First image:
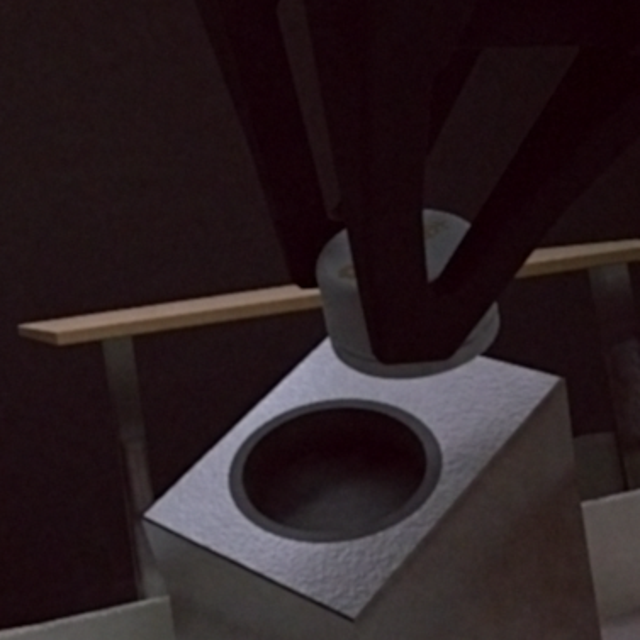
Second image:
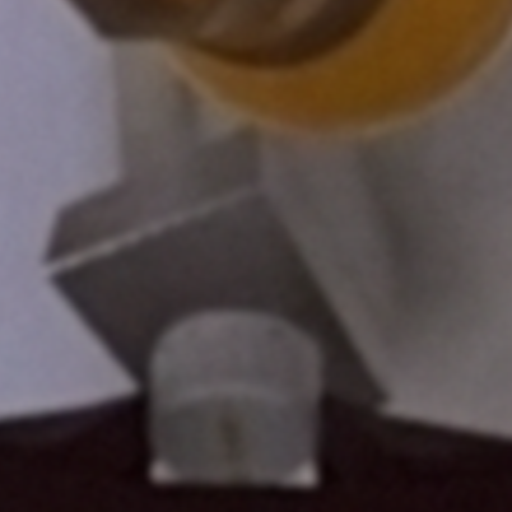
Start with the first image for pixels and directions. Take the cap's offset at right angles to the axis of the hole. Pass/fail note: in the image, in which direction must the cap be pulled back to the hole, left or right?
Left

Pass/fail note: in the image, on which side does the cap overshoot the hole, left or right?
Right

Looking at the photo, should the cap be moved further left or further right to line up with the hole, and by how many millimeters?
Further left, 20.7 mm

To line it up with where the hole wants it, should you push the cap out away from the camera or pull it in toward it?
Pull in
